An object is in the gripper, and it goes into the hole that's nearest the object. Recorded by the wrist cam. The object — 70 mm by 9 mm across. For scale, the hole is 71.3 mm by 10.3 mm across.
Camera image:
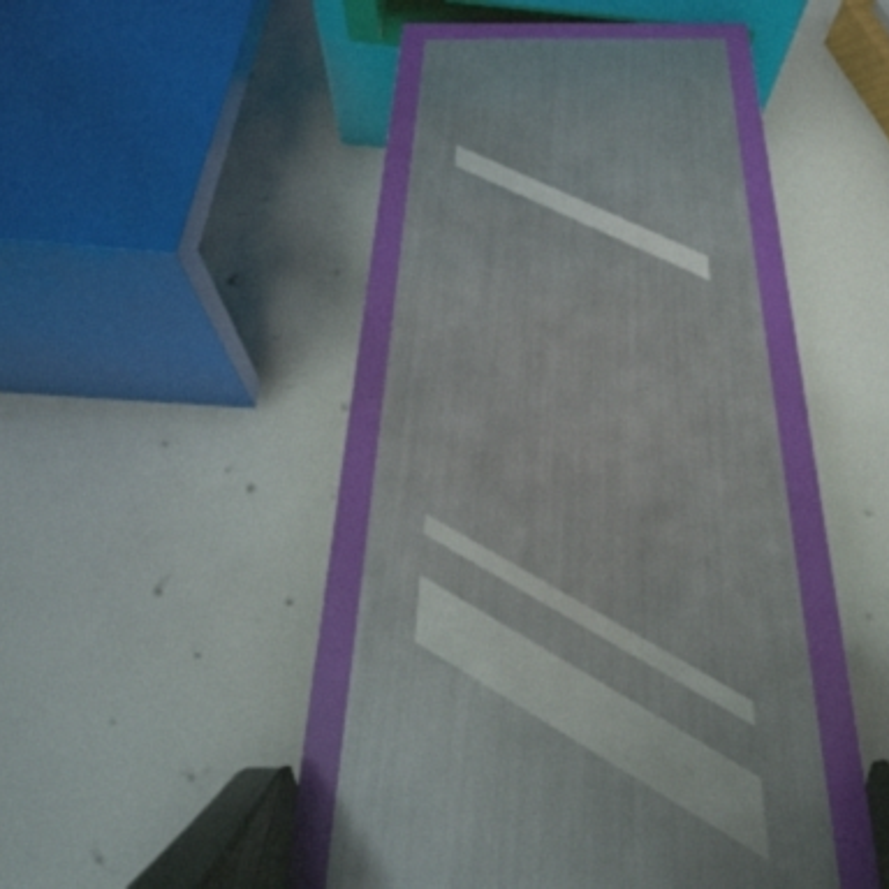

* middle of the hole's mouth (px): (551, 36)
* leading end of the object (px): (575, 42)
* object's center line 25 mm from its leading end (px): (576, 129)
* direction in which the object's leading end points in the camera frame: [-0.01, -0.90, 0.43]
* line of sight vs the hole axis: 35.3°
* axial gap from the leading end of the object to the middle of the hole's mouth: 2.0 mm
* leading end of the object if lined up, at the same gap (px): (551, 42)
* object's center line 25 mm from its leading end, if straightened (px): (576, 127)
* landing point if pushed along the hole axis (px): (575, 36)
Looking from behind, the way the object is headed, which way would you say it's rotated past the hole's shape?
Counterclockwise.
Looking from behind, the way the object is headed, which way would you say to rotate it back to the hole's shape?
Clockwise.
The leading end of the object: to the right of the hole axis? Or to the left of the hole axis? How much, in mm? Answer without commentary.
5.0 mm right
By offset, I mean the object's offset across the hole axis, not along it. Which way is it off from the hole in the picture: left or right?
Right
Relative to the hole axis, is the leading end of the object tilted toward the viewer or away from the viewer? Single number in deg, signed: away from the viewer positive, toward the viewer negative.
-0.9
